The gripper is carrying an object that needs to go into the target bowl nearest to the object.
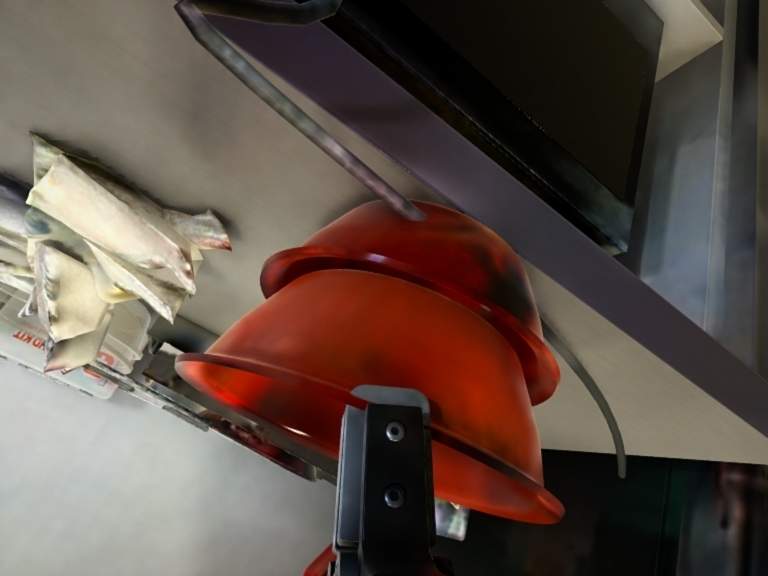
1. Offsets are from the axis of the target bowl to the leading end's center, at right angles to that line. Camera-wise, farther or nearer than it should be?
Nearer
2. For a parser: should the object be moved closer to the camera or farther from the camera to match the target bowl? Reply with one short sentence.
It should be moved farther from the camera.
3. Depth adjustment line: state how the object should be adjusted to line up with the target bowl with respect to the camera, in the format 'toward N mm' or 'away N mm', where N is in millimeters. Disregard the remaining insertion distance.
away 28.1 mm
